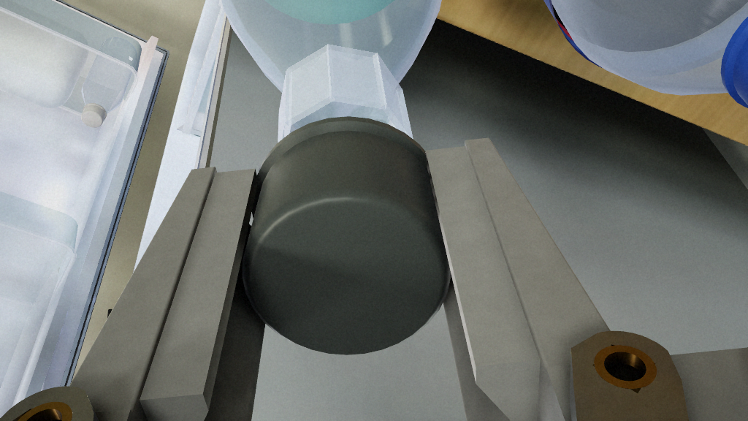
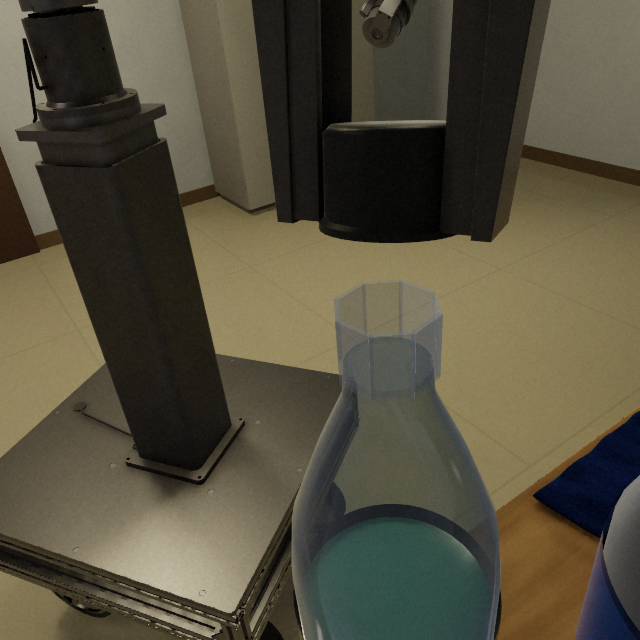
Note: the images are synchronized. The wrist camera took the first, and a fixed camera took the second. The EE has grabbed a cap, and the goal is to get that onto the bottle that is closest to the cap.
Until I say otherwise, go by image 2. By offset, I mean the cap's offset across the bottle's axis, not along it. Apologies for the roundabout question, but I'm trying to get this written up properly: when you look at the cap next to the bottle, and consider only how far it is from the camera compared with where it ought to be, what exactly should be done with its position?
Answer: Move it closer to the camera
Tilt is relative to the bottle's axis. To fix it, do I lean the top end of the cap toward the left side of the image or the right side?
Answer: Left side
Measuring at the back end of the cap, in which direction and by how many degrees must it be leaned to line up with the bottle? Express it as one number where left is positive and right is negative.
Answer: +3°
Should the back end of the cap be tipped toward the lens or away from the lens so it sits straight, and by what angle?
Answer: Toward the lens, 12°
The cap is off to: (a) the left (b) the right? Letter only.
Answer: b
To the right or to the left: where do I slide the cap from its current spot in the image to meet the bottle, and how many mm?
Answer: To the left, 1.6 mm
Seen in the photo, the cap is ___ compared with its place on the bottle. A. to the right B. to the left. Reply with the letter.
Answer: A
